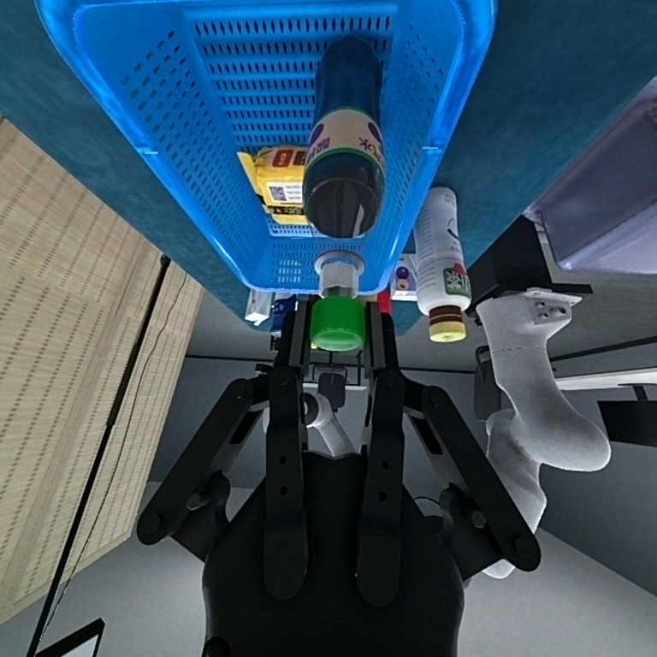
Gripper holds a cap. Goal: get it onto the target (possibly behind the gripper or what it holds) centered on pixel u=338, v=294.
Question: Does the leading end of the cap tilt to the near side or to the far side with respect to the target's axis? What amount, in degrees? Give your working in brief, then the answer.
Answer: Leading end at (338, 311)
10 mm back along its center line: (337, 326)
If it were straight, that would be at (337, 327)
The difference has a component of 0.9 px to the near side
At about 0.58 px/mm, that's 0.9 / 0.58 = 1.6 mm
Its tail end leans asin(1.6 / 10) = 9° that way, so its leading end points to the far side
=> 9° to the far side
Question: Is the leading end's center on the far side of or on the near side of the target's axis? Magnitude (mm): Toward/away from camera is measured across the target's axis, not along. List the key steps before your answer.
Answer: Leading end at (338, 311), target at (338, 294)
Gap along the axis ≈ 15.0 mm
Pushed straight on, it lands at (339, 288)
Its miss has a component of 5.8 px to the near side
Scale that way ≈ 0.77 px/mm
Offset = 5.8 / 0.77 = 7.5 mm
=> 7.5 mm to the near side
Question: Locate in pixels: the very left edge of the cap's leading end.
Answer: (312, 310)
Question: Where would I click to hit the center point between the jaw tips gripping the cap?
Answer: (337, 318)
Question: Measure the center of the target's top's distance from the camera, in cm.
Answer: 14.2 cm
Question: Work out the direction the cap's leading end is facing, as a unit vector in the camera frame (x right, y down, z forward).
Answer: [0.05, -0.88, 0.47]
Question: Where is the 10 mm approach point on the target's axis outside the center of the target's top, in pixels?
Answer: (337, 308)
